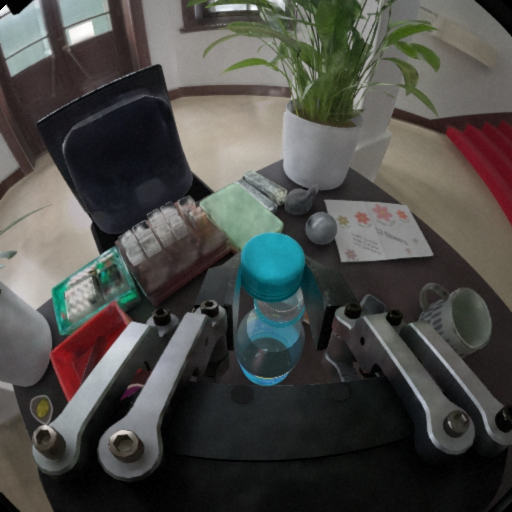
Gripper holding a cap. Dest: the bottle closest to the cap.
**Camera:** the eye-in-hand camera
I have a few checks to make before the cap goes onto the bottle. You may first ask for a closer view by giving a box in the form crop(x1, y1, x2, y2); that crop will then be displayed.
crop(230, 240, 370, 380)
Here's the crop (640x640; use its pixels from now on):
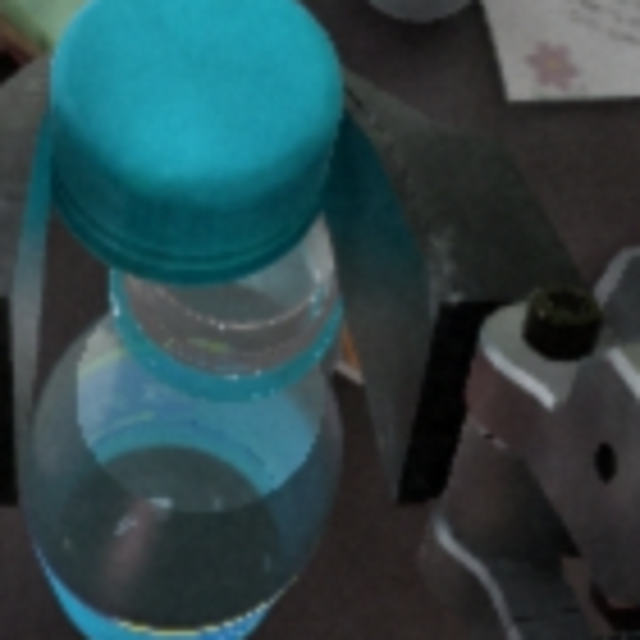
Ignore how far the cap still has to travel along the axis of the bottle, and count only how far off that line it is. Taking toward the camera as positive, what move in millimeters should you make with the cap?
5.8 mm
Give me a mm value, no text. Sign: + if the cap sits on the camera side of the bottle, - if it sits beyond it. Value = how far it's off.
-5.8
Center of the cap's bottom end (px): (187, 159)
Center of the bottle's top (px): (239, 237)
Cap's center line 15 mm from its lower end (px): (197, 81)
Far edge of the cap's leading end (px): (209, 47)
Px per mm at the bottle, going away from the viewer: 7.9
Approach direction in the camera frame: [-0.01, 0.55, 0.83]
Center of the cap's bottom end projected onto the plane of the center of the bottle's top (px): (184, 181)
